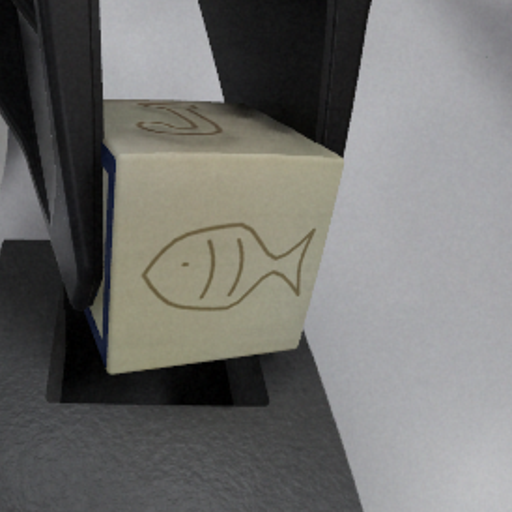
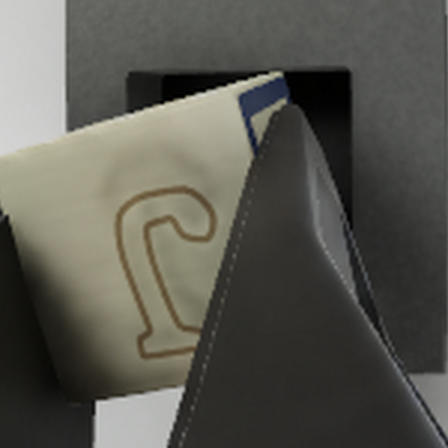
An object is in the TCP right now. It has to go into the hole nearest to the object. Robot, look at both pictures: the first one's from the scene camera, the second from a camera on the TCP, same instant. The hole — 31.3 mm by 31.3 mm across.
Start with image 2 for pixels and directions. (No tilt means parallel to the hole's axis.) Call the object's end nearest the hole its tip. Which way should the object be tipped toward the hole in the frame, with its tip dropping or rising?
dropping
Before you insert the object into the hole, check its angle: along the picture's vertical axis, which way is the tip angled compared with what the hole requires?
Up
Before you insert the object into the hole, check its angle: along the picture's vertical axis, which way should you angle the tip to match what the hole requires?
Down
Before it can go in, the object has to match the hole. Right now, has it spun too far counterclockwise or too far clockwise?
counterclockwise
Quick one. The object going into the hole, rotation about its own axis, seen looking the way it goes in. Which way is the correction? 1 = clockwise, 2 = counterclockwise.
1
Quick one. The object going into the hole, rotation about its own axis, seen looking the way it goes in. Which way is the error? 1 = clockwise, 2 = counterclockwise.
2
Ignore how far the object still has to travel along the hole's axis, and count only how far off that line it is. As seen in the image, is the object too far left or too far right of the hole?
Too far left
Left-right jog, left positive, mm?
-3.0 mm
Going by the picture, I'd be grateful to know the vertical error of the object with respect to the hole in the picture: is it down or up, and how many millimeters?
Down, 2.5 mm
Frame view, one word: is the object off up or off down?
down
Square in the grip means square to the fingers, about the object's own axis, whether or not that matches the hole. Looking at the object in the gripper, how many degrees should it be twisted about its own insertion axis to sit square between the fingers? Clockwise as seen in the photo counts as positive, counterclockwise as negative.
2°
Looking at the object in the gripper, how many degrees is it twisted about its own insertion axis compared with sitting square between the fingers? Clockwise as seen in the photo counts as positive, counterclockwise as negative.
-2°
